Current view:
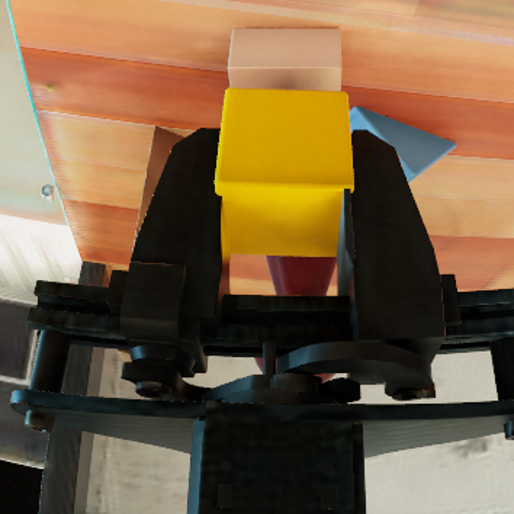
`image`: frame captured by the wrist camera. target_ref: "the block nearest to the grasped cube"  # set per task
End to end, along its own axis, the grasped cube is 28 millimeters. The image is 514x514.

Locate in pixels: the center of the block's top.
[285, 104]
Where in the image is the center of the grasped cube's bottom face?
[285, 128]
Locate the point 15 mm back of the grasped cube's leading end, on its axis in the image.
[284, 176]
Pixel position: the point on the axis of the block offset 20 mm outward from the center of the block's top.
[283, 168]
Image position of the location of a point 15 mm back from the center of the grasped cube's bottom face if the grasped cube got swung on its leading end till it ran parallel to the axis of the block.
[283, 180]
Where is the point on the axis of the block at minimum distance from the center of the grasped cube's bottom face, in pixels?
[284, 139]
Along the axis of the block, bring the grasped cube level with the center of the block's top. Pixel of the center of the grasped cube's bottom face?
[286, 92]
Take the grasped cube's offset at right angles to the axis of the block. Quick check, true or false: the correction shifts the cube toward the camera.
False
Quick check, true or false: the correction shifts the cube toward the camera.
False
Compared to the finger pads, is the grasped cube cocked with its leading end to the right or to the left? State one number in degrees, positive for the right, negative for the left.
0.1
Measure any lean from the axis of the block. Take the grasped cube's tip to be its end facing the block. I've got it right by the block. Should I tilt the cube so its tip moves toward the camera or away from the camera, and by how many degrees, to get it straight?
Tip toward the camera, 5.5°
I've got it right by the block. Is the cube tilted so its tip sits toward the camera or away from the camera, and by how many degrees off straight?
Tip away from the camera, 5.5°
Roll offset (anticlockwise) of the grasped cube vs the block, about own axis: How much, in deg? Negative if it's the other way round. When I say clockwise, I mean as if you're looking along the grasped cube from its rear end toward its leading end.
-2.5
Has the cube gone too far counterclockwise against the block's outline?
No
